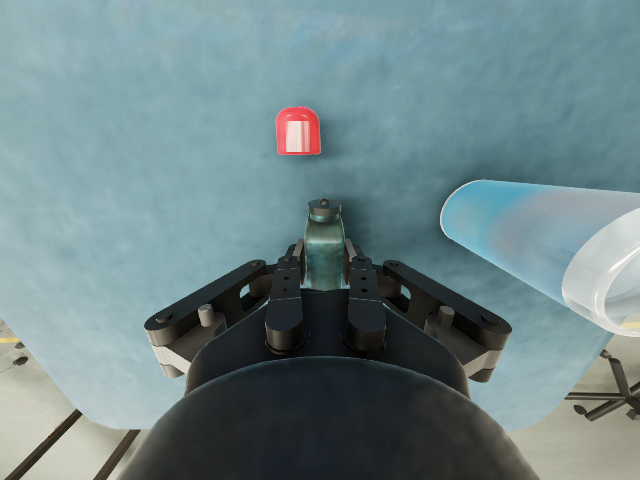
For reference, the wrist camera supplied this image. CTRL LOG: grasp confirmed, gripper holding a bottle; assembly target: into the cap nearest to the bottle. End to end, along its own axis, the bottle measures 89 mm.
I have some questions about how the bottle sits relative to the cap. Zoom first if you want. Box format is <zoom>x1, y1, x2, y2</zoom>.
<zoom>250, 140, 440, 330</zoom>
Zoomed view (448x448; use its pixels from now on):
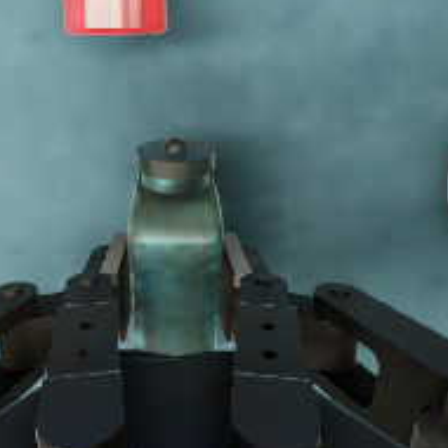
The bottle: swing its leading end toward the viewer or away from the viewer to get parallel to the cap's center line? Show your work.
Leading end at (175, 136)
50 mm back along its center line: (175, 278)
If it were straight, that would be at (176, 282)
The difference has a component of 3.8 px away from the viewer
At about 1.51 px/mm, that's 3.8 / 1.51 = 2.5 mm
Its back end leans asin(2.5 / 50) = 3° that way, so its leading end points toward the viewer
Answer: Away
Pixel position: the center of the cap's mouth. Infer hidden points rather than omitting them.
(117, 33)
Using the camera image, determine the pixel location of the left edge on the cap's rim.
(72, 34)
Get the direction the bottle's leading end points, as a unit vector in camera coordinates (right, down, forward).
[-0.01, -0.88, -0.47]
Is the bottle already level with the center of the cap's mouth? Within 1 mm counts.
No
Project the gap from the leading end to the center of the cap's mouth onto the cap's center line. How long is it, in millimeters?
27.7 mm
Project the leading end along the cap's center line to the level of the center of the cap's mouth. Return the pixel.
(175, 33)
